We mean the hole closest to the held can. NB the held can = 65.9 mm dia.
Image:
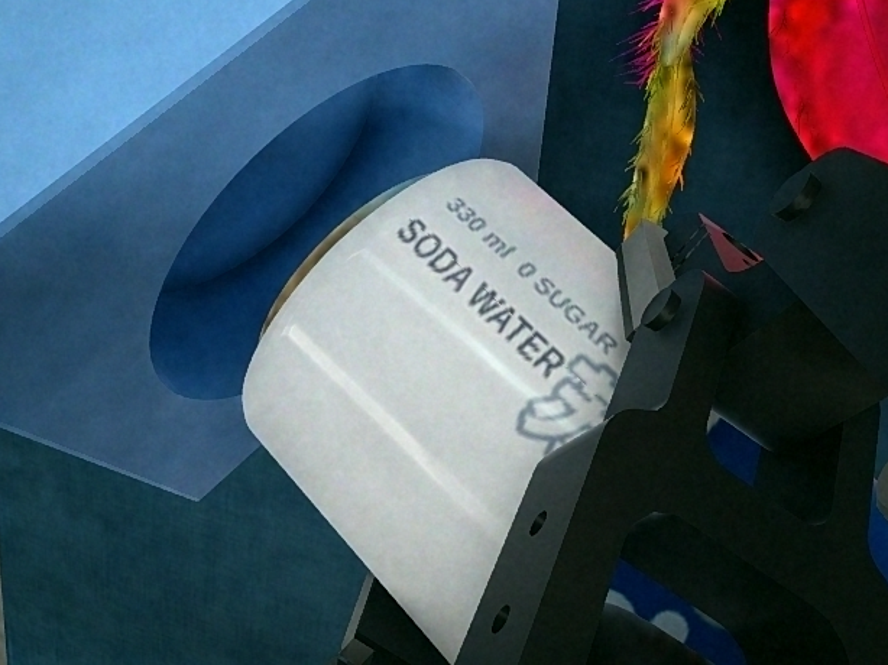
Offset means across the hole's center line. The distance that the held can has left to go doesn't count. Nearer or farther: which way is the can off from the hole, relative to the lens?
Farther
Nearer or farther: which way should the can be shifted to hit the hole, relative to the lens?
Nearer
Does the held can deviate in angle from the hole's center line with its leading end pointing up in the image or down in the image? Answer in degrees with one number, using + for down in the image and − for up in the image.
-1
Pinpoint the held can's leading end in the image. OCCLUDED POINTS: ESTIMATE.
[367, 280]
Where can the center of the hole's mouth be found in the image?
[335, 248]
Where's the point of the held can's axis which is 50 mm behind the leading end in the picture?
[565, 479]
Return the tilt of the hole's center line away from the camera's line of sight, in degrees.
64 deg
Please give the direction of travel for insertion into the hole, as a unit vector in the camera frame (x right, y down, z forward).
[-0.69, -0.66, 0.29]
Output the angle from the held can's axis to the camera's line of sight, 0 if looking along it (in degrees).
67 deg
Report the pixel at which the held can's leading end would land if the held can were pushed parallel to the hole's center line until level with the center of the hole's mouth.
[353, 266]
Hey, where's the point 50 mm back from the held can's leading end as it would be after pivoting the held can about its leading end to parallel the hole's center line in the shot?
[567, 476]
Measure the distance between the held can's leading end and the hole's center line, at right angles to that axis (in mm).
11.0 mm
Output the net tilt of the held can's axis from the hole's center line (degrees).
1 deg
